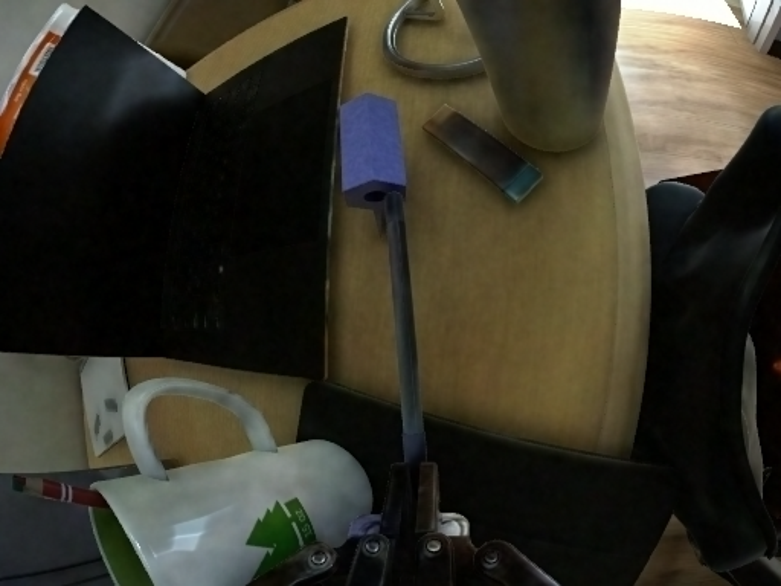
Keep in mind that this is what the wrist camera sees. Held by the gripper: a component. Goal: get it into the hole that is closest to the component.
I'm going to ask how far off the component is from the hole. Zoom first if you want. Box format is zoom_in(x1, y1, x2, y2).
zoom_in(320, 120, 480, 280)
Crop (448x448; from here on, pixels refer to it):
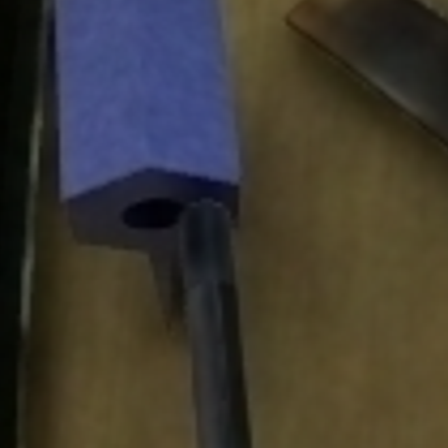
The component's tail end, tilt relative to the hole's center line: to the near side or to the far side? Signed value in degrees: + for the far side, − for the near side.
0
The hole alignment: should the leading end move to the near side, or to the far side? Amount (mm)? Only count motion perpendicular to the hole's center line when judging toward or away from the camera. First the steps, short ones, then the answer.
Leading end at [203, 210], hole at [154, 214]
Gap along the axis ≈ 1.4 mm
Pushed straight in, it lands at [202, 203]
Its miss has a component of 7.0 px to the near side
Scale that way ≈ 2.56 px/mm
Offset = 7.0 / 2.56 = 2.7 mm
Final answer: far side, 2.7 mm
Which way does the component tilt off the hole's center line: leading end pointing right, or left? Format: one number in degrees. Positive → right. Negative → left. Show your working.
Leading end at [203, 210]
30 mm back along its center line: [218, 375]
If it were straight, that would be at [219, 375]
The difference has a component of 1.0 px left
At about 6.09 px/mm, that's 1.0 / 6.09 = 0.2 mm
Its tail end leans asin(0.2 / 30) = 0° that way
Final answer: 0
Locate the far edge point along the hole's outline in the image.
[156, 229]
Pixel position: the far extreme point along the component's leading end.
[204, 222]
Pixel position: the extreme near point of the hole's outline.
[152, 199]
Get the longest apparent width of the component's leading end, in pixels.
52 px
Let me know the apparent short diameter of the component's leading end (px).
24 px
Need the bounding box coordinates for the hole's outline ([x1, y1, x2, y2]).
[120, 199, 188, 229]
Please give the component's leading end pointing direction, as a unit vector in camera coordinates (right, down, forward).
[-0.08, -0.98, 0.18]
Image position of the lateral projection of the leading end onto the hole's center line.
[155, 222]
